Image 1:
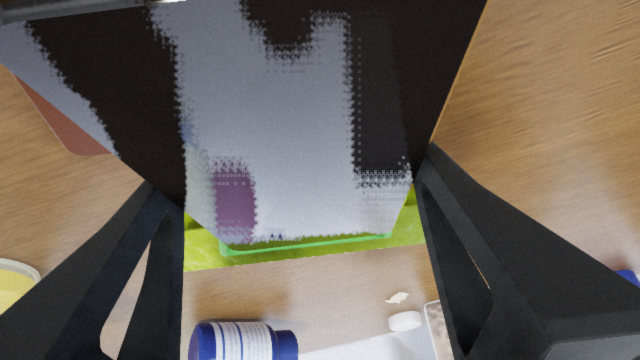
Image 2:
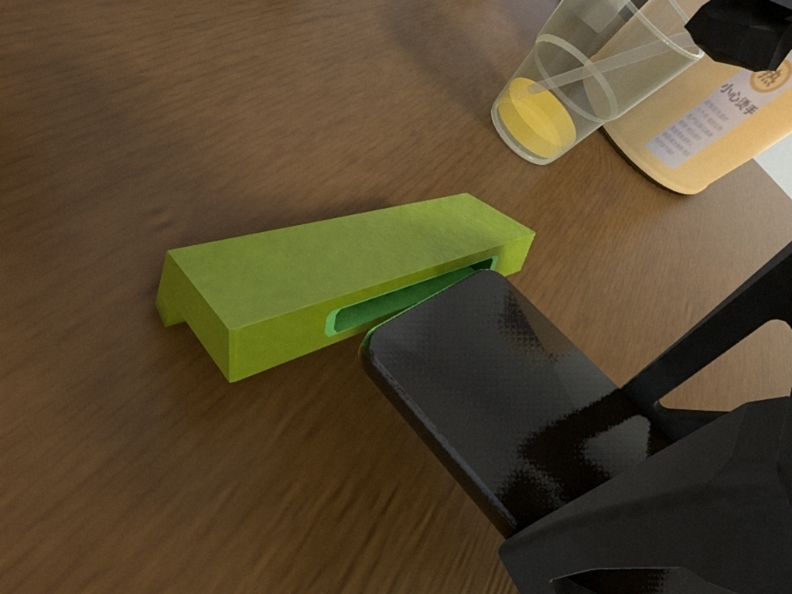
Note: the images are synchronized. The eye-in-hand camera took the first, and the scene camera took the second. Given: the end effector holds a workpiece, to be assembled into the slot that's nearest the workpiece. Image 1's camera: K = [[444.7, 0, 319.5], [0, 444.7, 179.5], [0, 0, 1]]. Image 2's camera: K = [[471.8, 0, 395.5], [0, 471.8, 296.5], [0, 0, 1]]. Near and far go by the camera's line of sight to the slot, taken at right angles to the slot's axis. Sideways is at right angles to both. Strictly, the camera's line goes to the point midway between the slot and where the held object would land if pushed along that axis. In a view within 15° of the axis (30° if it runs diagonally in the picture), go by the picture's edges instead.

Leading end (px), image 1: [312, 234]
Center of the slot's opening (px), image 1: [307, 236]
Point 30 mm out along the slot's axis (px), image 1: [312, 239]
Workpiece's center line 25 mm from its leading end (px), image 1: [307, 220]
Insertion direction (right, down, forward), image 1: [-0.10, 0.08, 0.99]
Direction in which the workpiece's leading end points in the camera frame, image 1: [0.06, 0.34, 0.94]
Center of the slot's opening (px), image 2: [423, 290]
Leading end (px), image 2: [427, 300]
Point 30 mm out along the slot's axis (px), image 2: [489, 342]
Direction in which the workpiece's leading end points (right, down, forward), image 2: [-0.65, -0.71, 0.28]
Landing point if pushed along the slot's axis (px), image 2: [419, 294]
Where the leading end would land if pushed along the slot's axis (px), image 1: [311, 234]

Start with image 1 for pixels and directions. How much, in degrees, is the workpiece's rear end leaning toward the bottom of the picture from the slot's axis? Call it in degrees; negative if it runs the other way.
-15.5

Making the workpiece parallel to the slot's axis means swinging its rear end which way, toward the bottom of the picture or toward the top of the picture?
Down

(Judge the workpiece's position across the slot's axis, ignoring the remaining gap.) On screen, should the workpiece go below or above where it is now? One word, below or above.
below

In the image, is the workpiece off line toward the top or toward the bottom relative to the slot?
Toward the top

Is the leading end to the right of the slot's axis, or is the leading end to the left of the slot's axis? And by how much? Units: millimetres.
2 mm right

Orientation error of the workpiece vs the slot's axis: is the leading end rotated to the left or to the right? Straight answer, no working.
Right

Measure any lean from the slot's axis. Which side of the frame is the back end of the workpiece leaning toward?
Left

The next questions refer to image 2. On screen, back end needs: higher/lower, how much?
Higher, 7.9°

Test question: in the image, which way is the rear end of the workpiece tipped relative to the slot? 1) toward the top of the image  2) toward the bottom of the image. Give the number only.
2

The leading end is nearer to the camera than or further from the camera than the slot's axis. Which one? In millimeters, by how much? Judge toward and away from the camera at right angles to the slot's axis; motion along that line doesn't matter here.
1 mm nearer
